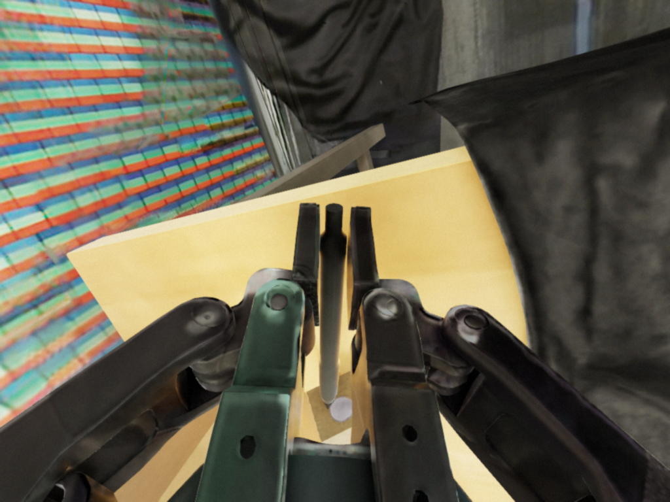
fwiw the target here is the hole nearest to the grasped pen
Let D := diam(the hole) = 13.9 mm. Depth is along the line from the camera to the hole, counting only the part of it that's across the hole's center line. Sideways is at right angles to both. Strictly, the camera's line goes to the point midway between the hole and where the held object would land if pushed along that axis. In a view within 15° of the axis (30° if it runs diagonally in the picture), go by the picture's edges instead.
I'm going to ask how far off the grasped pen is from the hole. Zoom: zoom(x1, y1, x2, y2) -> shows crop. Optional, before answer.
zoom(280, 350, 380, 450)
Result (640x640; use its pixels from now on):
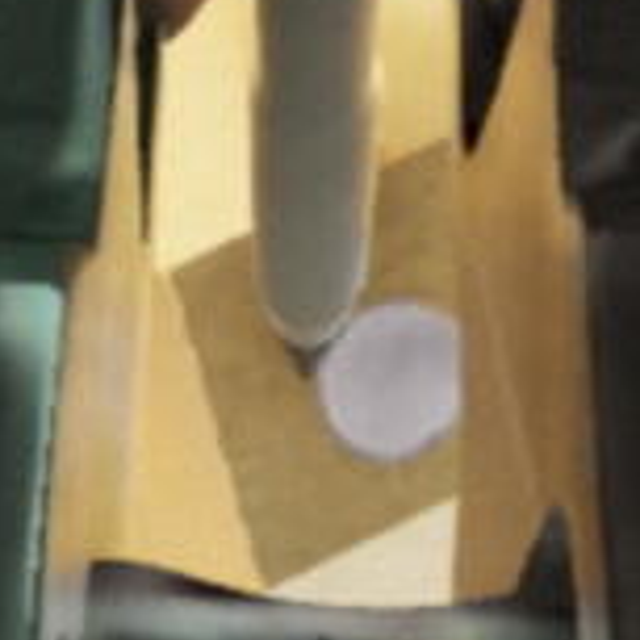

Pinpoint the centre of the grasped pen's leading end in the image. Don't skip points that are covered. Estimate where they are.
(307, 369)

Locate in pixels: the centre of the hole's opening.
(393, 377)

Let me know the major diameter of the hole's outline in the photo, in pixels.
154

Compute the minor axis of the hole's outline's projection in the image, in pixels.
138

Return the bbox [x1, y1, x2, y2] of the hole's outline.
[322, 304, 465, 454]

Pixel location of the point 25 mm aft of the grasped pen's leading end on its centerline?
(311, 228)

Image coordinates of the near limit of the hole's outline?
(432, 439)

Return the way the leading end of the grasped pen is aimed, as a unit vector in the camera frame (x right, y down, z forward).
[-0.03, 0.78, 0.62]

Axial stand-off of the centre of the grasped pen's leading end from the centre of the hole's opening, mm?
3.1 mm

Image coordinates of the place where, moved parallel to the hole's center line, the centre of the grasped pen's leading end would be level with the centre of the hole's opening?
(315, 382)

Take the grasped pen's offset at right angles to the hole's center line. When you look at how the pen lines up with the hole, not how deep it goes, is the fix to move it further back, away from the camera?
No

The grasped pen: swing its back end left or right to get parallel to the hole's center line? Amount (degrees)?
16 deg left

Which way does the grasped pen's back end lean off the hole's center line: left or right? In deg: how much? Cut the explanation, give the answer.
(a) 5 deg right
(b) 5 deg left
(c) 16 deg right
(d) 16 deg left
c
